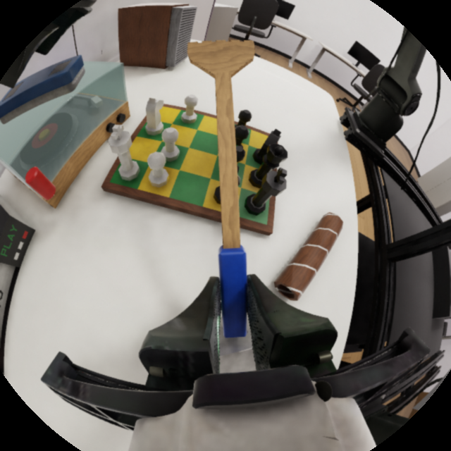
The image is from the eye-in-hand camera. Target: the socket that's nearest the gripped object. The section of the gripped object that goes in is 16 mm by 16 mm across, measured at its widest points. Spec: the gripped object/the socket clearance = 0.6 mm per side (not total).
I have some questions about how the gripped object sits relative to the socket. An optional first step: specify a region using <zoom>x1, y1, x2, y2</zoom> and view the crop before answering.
<zoom>170, 270, 280, 380</zoom>
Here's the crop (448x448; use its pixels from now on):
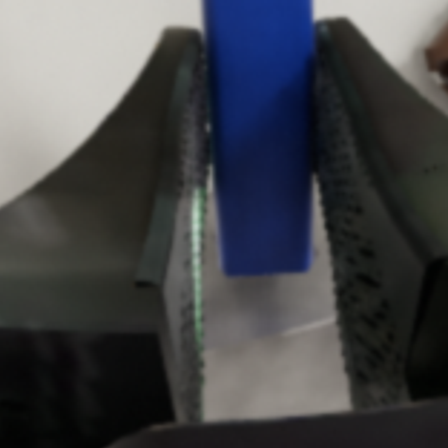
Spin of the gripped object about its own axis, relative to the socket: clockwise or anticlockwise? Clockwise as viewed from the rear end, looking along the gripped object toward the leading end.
clockwise
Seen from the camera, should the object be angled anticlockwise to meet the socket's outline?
Yes
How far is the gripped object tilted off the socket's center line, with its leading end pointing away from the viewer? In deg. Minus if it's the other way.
-1
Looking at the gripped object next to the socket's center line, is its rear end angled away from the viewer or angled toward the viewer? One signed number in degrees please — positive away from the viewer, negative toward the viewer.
1
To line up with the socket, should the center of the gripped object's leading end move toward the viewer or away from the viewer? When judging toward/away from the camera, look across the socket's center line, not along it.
away
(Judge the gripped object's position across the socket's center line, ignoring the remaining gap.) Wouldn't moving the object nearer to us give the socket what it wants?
No
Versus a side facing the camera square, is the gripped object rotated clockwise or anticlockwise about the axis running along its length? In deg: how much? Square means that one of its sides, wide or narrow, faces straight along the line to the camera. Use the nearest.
anticlockwise, 2 degrees
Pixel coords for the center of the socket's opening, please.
(265, 245)
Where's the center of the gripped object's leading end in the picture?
(264, 254)
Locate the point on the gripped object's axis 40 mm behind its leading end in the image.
(257, 63)
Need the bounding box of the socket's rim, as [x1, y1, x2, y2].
[208, 208, 325, 285]
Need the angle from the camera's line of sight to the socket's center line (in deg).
47 degrees
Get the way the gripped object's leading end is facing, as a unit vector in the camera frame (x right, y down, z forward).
[0.05, 0.99, 0.16]
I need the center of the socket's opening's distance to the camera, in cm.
15.0 cm
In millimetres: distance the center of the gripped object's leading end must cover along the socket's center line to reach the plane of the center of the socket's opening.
5 mm
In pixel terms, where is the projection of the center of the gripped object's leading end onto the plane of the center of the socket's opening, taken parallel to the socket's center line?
(264, 274)
